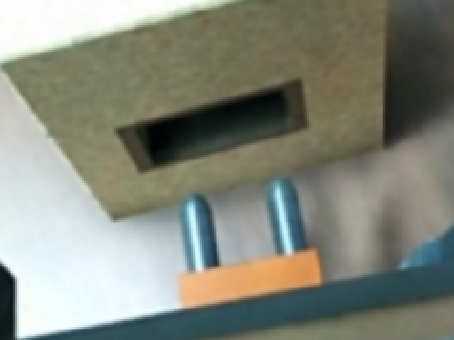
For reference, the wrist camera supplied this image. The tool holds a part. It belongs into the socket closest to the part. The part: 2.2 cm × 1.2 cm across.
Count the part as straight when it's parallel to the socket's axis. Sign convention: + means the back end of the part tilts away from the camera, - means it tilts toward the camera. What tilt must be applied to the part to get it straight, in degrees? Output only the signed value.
-3.7

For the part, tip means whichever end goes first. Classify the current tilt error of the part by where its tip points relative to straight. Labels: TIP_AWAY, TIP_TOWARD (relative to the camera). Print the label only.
TIP_TOWARD

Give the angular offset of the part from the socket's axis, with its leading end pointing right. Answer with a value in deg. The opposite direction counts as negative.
4.3

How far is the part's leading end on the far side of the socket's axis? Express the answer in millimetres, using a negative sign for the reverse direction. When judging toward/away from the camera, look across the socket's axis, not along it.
-5.5

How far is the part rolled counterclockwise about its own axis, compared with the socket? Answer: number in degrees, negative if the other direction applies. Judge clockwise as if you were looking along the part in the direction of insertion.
-0.8

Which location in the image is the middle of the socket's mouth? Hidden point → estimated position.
(216, 128)

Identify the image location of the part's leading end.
(235, 188)

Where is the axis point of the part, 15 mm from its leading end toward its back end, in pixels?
(250, 276)

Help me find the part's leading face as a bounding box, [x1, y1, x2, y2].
[180, 175, 291, 200]

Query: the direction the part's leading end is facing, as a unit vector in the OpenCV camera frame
[-0.18, -0.91, 0.38]

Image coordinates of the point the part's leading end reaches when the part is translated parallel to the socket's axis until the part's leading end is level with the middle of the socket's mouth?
(217, 113)

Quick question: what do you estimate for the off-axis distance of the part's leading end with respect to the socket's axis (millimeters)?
5.5 mm
